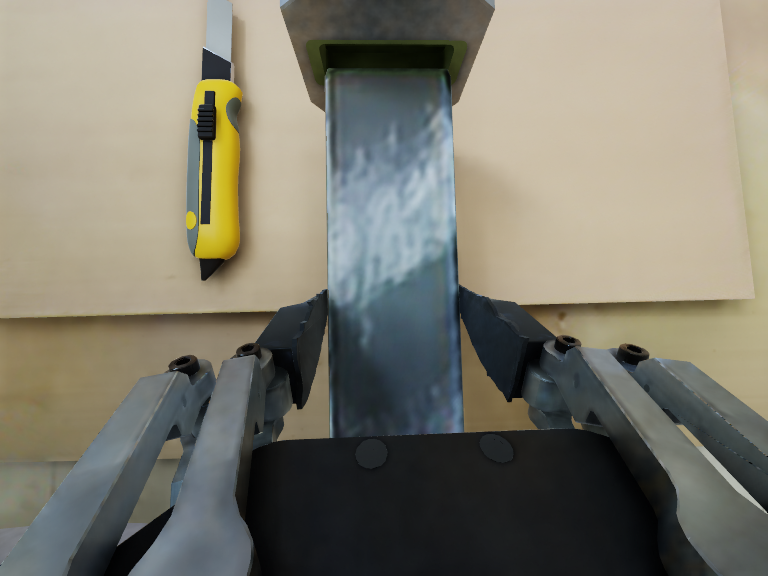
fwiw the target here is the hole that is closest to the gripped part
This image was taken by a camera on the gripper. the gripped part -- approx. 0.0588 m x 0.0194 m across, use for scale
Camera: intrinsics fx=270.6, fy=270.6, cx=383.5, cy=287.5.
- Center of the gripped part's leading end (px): [387, 80]
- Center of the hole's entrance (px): [386, 65]
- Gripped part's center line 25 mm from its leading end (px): [388, 130]
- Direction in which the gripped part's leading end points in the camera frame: [-0.02, -1.00, 0.05]
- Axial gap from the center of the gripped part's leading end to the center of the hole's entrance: 2.0 mm
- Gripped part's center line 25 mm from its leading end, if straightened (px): [388, 129]
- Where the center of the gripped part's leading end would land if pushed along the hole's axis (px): [387, 77]
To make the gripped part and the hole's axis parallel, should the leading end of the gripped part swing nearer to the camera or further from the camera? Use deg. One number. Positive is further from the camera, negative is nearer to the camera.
1
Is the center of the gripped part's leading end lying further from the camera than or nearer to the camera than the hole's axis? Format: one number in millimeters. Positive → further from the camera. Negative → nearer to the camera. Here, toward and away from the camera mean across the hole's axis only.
6.6
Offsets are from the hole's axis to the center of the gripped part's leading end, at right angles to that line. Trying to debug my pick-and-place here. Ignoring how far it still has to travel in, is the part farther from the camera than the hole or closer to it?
Farther
